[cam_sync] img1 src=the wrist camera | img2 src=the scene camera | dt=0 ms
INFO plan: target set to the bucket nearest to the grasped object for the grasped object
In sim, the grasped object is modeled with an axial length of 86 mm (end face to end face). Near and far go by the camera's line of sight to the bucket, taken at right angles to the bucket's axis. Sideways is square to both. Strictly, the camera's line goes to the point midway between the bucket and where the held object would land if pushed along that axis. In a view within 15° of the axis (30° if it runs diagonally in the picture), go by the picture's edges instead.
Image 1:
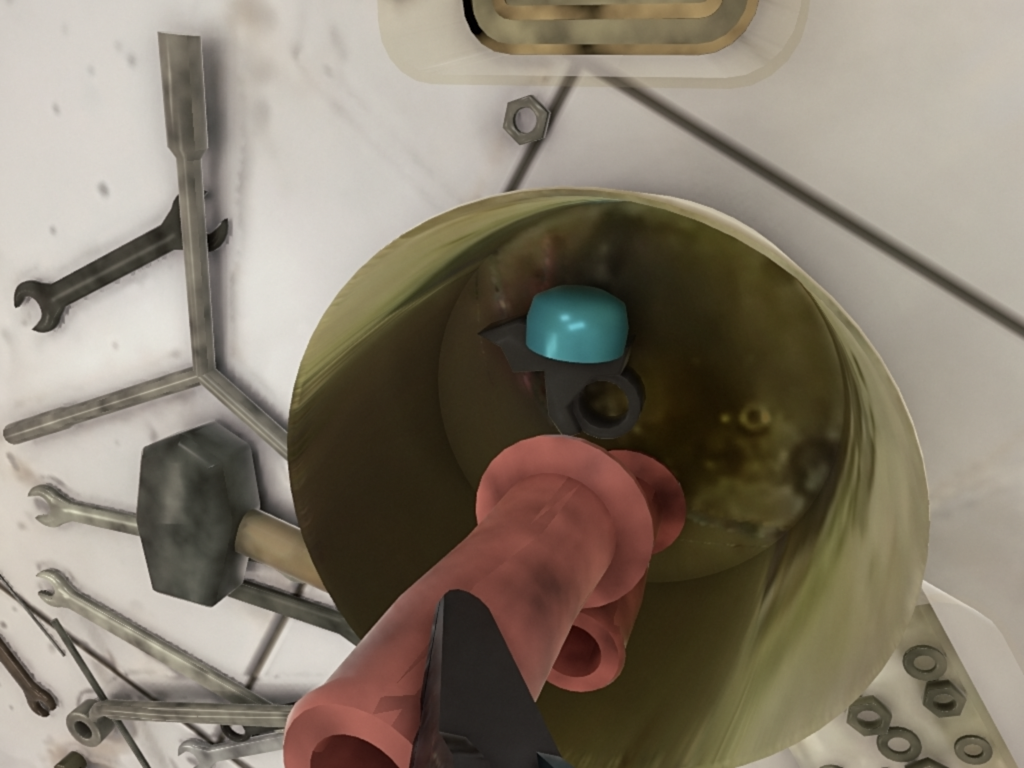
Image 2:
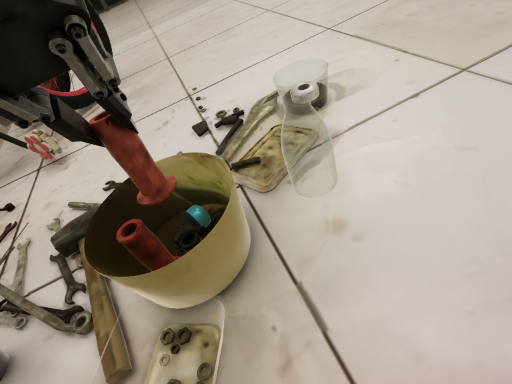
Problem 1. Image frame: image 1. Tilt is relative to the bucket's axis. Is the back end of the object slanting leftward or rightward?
It slants leftward.
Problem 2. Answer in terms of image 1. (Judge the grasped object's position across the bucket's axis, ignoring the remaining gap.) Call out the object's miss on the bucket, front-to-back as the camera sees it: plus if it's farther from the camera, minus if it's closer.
-7.9 mm
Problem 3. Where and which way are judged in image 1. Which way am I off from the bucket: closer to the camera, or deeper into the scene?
Closer to the camera.
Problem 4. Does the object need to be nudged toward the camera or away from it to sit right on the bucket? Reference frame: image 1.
Away from it
